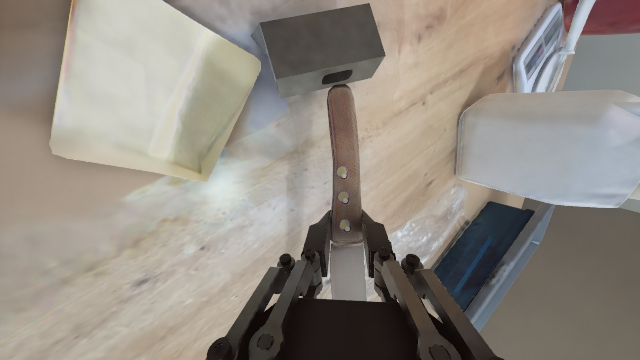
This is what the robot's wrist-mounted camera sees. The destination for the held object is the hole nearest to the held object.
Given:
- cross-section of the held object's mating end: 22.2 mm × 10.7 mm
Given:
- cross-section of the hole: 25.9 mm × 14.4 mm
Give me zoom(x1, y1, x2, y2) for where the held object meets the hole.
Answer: zoom(260, 50, 410, 200)
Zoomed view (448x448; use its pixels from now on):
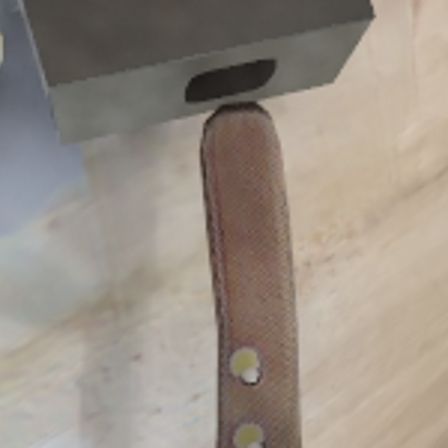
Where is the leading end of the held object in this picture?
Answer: (237,108)
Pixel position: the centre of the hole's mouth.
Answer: (230,81)
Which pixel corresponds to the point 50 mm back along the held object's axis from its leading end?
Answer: (249,295)
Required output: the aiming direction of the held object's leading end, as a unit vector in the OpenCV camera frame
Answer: [-0.07, -1.00, -0.02]
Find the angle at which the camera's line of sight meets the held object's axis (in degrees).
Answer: 65°
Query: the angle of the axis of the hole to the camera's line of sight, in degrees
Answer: 63°
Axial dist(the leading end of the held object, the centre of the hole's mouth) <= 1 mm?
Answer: No
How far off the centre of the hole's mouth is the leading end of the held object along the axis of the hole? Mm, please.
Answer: 9.1 mm
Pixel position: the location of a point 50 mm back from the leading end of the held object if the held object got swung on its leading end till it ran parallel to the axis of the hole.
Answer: (290,286)
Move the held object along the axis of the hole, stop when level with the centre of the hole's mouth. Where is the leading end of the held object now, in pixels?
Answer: (227,76)
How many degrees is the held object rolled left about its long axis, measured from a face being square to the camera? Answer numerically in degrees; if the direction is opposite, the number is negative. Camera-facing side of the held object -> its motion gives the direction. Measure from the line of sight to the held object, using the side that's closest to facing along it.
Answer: -5
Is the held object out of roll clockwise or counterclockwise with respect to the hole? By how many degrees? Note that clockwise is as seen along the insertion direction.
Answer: Counterclockwise, 9°
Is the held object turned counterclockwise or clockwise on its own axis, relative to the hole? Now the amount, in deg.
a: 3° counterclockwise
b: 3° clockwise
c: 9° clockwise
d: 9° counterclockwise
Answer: d
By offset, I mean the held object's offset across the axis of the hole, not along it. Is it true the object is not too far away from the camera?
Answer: Yes
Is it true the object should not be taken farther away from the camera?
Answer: No
